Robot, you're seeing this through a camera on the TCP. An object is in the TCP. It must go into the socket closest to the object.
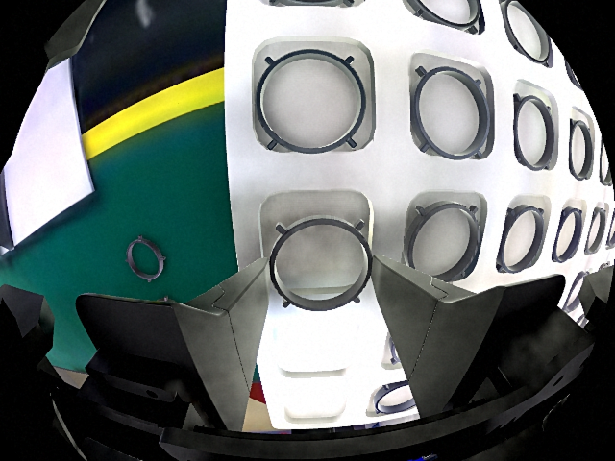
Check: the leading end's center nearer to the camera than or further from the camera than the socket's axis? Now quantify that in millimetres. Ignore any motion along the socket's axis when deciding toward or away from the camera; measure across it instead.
further, 7.7 mm
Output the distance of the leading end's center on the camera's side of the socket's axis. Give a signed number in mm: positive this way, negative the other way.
-7.7
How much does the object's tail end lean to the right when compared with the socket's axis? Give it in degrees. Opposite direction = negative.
0
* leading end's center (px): (320, 262)
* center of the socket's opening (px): (316, 246)
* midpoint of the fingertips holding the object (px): (318, 268)
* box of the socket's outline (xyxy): [255, 188, 375, 295]
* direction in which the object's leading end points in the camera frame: [-0.05, -0.31, 0.95]
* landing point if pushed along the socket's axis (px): (320, 261)
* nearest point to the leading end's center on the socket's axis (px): (317, 247)
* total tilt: 1°
